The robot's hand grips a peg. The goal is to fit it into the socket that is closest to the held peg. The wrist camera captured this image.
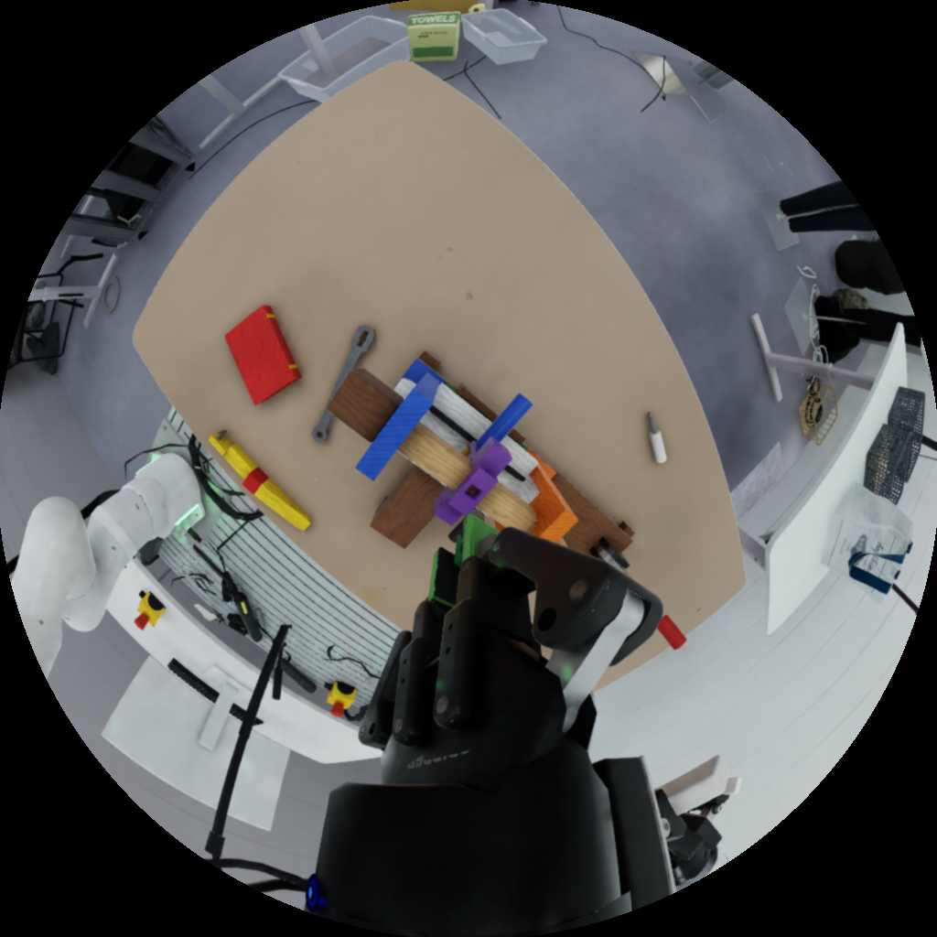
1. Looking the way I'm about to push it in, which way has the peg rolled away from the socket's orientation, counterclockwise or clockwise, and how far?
Clockwise, 12°.
